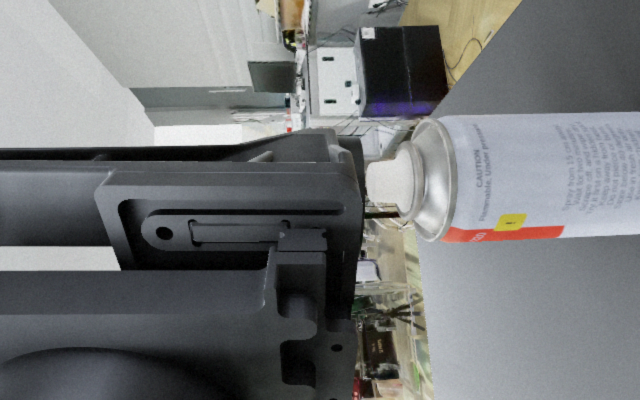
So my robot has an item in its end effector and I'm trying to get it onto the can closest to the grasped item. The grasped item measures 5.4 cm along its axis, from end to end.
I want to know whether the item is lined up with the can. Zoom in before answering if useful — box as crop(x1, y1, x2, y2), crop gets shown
crop(240, 80, 460, 300)
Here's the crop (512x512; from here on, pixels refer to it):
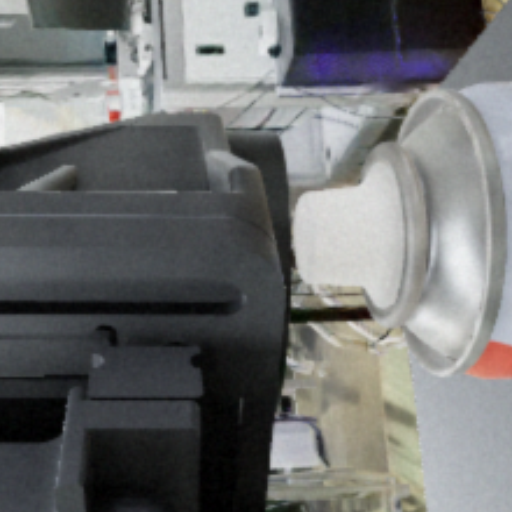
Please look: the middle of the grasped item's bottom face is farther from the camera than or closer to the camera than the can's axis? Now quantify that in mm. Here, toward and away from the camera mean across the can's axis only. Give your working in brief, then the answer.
Leading end at x=271, y=274, can at x=301, y=238
Gap along the axis ≈ 4.3 mm
Pushed straight on, it lands at x=294, y=273
Its miss has a component of 8.7 px farther from the camera
Scale that way ≈ 1.14 px/mm
Offset = 8.7 / 1.14 = 7.6 mm
Answer: Farther, 7.6 mm
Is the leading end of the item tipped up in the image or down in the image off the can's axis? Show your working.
Leading end at x=271, y=274
10 mm back along its center line: x=217, y=274
If it were straight, that would be at x=217, y=276
The difference has a component of 2.6 px up in the image
At about 5.43 px/mm, that's 2.6 / 5.43 = 0.5 mm
Its back end leans asin(0.5 / 10) = 3° that way, so its leading end points down in the image
Answer: Down
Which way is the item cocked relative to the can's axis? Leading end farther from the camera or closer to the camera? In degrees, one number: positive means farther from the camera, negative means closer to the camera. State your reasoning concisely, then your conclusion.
If it were straight, the item would be seen about 80° from end-on
It's seen about 83° from end-on
Its back end leans 83 - 80 = 3° farther from the camera, so its leading end points closer to the camera
Answer: -3
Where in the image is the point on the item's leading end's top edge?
x=273, y=133
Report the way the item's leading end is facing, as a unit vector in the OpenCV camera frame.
[1.00, 0.01, 0.02]
